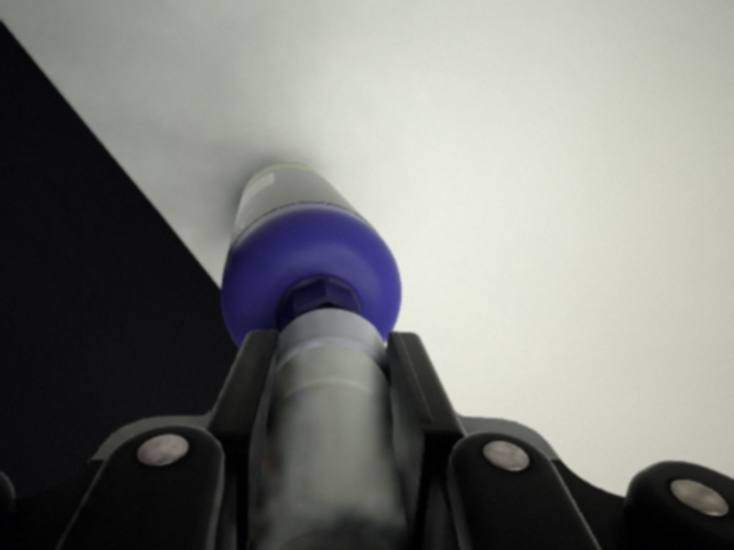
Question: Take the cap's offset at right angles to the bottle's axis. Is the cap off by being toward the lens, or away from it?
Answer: Away from the lens, 4 mm.
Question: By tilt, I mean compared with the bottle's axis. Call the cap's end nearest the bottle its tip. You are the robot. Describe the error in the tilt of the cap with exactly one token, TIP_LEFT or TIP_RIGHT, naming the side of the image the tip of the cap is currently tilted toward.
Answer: TIP_RIGHT
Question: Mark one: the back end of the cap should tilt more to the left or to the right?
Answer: right
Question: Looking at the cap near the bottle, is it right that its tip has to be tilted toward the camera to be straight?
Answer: Yes
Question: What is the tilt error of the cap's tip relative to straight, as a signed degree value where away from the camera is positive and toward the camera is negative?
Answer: +3°
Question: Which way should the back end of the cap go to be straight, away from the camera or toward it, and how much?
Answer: Away from the camera, 3 degrees.
